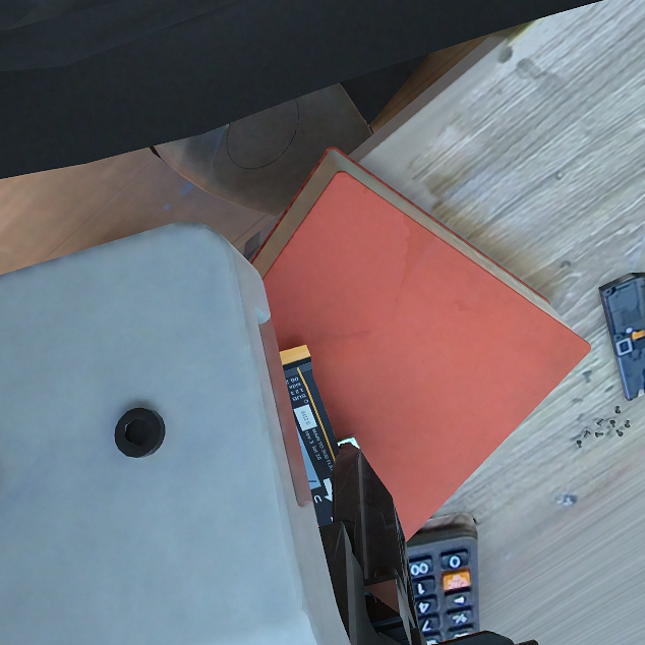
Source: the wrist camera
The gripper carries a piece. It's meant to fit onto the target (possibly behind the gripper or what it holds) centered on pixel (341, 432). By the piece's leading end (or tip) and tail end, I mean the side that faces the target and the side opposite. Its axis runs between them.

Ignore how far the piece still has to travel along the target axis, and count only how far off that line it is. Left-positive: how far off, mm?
10 mm

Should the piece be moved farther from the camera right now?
Yes

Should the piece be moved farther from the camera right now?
Yes
